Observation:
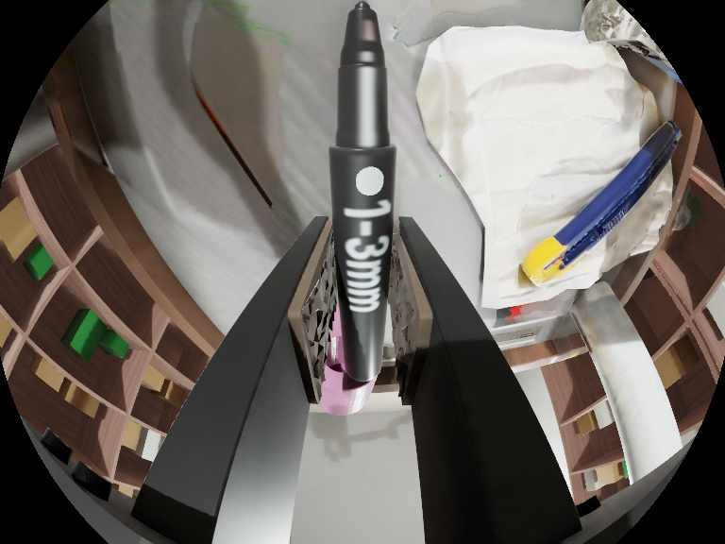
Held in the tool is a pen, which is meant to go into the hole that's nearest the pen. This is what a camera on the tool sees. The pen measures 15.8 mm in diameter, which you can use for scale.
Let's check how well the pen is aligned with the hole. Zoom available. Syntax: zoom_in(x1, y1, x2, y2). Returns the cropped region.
zoom_in(290, 270, 460, 440)
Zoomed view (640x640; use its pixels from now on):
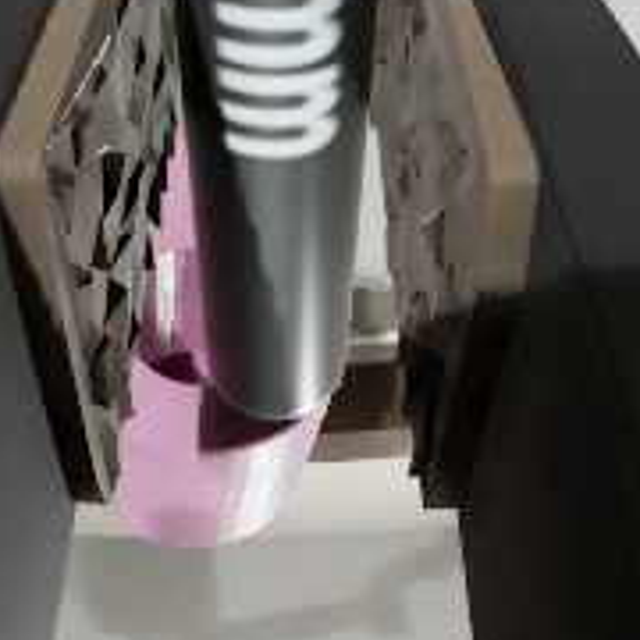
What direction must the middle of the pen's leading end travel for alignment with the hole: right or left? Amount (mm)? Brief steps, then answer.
Leading end at [276, 368], hole at [199, 314]
Gap along the axis ≈ 2.0 mm
Pushed straight in, it lands at [274, 375]
Its miss has a component of 83.1 px right
Scale that way ≈ 8.42 px/mm
Offset = 83.1 / 8.42 = 9.9 mm
Final answer: Left, 9.9 mm
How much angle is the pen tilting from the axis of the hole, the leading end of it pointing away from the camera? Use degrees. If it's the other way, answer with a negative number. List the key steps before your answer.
If it were straight, the pen would be seen about 26° from end-on
It's seen about 32° from end-on
Its rear end leans 32 - 26 = 6° farther from the camera, so its leading end points closer to the camera
Final answer: -6
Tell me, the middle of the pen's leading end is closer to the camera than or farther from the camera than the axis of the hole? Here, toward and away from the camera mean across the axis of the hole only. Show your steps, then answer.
Leading end at [276, 368], hole at [199, 314]
Gap along the axis ≈ 2.0 mm
Pushed straight in, it lands at [274, 375]
Its miss has a component of 49.7 px closer to the camera
Scale that way ≈ 7.34 px/mm
Offset = 49.7 / 7.34 = 6.8 mm
Final answer: Closer
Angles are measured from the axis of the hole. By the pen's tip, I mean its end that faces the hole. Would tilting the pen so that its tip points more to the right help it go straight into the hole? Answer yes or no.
no
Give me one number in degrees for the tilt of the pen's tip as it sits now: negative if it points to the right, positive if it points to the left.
-6°
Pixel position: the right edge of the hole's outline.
[278, 325]
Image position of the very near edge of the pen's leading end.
[269, 424]
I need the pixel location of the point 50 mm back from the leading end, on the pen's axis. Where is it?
[276, 24]
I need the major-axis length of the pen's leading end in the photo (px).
132 px
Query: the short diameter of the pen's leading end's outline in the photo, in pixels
109 px
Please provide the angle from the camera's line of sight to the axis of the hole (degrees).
29 degrees
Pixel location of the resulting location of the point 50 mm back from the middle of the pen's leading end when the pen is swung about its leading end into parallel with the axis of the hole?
[342, 76]
